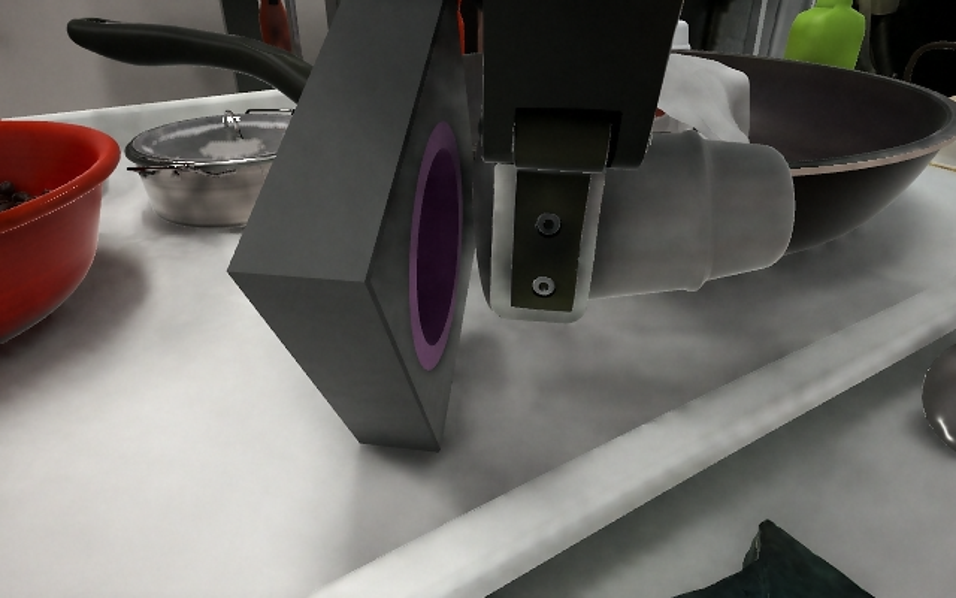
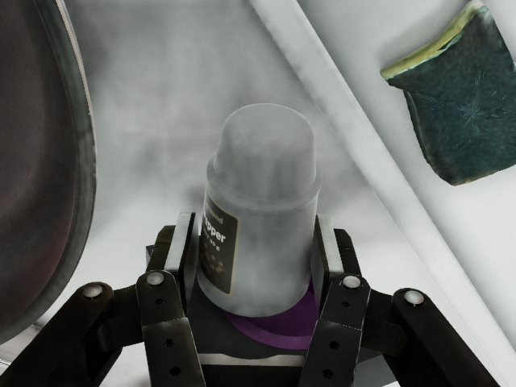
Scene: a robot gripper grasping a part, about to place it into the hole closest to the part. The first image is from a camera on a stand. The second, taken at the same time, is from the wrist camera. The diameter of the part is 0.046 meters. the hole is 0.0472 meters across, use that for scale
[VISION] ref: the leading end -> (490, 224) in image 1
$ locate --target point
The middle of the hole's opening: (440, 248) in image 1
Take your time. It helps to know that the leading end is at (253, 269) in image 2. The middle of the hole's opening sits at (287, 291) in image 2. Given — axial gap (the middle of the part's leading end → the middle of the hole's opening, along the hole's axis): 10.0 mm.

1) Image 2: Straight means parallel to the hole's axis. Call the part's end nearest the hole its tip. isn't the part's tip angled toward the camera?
no
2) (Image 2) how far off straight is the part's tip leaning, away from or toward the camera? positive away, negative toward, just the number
+8°
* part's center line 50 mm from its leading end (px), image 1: (690, 211)
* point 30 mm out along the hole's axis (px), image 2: (297, 234)
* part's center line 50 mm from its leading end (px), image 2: (264, 172)
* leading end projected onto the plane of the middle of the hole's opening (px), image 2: (251, 287)
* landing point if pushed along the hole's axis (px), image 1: (452, 222)
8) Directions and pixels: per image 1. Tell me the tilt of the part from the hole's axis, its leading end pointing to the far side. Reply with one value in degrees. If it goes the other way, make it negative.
3
